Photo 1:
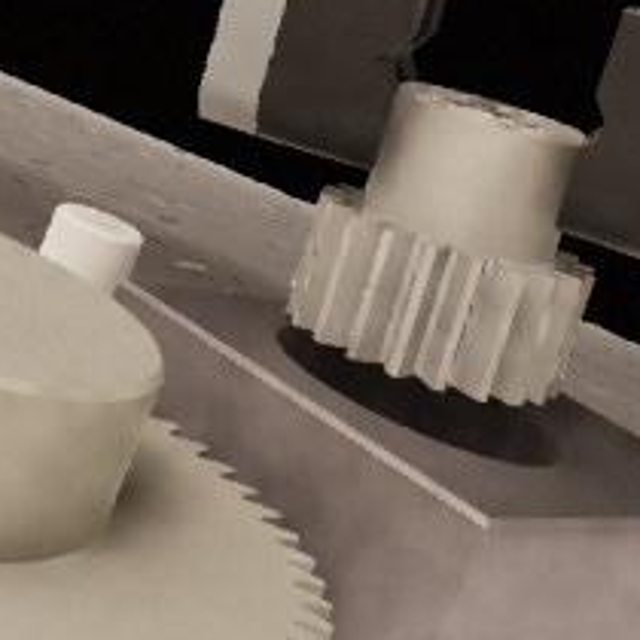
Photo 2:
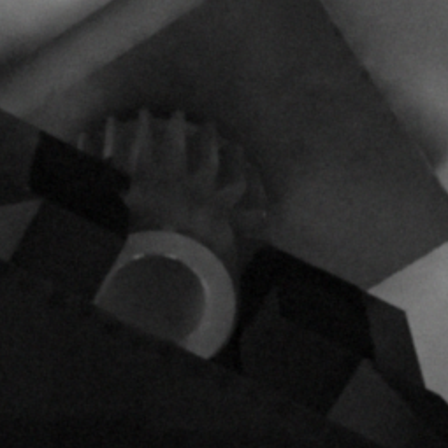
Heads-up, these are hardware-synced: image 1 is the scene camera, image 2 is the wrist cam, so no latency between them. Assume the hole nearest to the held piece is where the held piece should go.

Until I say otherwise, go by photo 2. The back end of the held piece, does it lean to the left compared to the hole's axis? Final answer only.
Yes

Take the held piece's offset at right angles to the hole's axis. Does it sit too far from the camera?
No.

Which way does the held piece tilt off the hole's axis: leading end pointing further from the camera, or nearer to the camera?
Further
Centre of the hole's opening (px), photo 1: (417, 392)
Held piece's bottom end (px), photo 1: (418, 348)
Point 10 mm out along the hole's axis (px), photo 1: (465, 279)
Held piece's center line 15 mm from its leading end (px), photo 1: (473, 174)
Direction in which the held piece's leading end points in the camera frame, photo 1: [-0.26, 0.95, 0.16]
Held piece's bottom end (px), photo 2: (155, 212)
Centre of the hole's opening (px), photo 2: (153, 226)
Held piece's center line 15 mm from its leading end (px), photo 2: (155, 277)
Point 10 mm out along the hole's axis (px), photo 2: (162, 269)
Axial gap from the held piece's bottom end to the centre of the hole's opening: 2.8 mm
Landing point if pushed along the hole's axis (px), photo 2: (153, 200)
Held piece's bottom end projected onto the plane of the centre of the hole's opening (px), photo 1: (405, 379)
